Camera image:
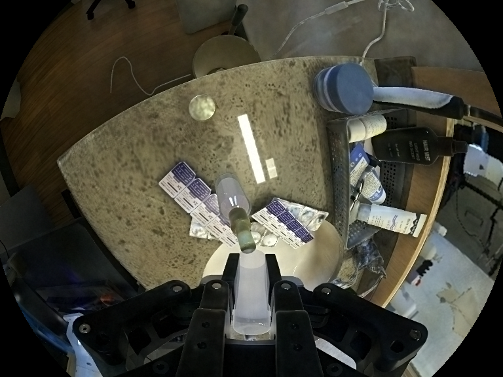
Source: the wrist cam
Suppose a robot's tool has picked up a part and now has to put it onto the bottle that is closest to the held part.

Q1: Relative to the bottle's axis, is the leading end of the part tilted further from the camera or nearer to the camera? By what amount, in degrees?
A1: further, 3 deg

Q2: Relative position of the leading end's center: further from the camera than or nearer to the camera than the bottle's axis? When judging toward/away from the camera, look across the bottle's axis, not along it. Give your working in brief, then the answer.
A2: Leading end at (251, 259), bottle at (248, 248)
Gap along the axis ≈ 9.5 mm
Pushed straight on, it lands at (248, 250)
Its miss has a component of 1.6 px further from the camera
Scale that way ≈ 0.92 px/mm
Offset = 1.6 / 0.92 = 1.7 mm
=> further

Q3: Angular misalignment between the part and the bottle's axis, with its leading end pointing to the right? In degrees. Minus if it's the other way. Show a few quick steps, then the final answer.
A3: Leading end at (251, 259)
50 mm back along its center line: (251, 323)
If it were straight, that would be at (273, 320)
The difference has a component of 21.0 px to the left
At about 1.87 px/mm, that's 21.0 / 1.87 = 11.2 mm
Its back end leans asin(11.2 / 50) = 13° that way, so its leading end points to the right
=> +13
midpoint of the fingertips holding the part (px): (252, 265)
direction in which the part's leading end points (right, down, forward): [0.00, -0.40, 0.91]
